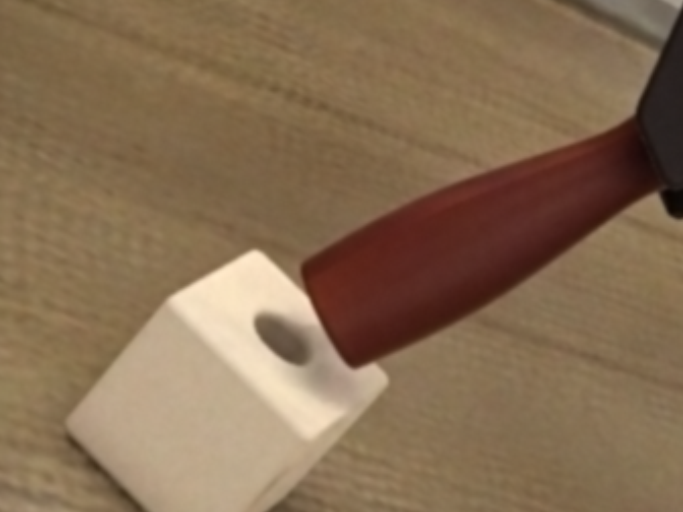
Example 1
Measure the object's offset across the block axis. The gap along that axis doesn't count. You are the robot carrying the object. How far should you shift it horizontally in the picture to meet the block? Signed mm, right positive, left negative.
-2.3 mm

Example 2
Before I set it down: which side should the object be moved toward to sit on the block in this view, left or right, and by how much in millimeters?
Left, 2.3 millimeters

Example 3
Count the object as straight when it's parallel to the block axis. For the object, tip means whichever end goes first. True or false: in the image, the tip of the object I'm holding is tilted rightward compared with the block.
False

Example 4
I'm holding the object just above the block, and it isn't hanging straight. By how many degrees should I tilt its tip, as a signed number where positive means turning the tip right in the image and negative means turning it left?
22°

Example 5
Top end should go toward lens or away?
toward

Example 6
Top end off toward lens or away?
away

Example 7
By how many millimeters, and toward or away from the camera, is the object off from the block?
1.2 mm toward the camera.

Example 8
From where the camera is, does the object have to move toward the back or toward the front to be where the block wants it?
back

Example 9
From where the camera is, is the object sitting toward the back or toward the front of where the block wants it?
front
